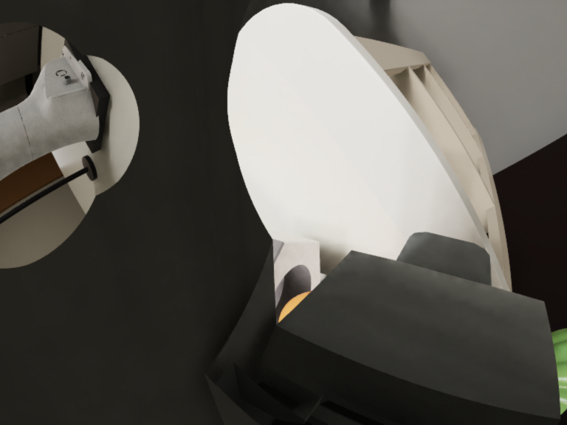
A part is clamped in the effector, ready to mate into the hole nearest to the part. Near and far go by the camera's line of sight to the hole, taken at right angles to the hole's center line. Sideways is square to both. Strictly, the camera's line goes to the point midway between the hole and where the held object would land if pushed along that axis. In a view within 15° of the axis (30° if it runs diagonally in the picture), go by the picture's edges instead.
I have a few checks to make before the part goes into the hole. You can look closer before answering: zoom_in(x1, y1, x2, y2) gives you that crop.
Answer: zoom_in(170, 220, 360, 410)
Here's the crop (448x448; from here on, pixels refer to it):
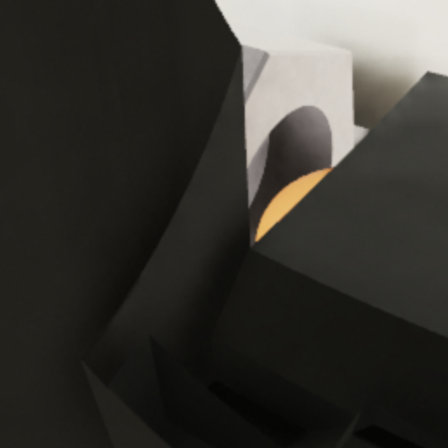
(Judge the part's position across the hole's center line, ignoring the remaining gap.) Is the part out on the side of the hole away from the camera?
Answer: No
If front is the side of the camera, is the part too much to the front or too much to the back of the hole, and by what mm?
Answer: Too much to the front, 12.8 mm.
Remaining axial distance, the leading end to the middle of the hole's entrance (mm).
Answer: 4.7 mm
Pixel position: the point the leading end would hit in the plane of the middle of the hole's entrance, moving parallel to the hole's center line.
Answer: (236, 209)
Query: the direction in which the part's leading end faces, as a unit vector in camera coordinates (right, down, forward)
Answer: [-0.85, -0.17, 0.51]
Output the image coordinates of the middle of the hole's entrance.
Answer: (285, 200)
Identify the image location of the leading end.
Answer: (268, 221)
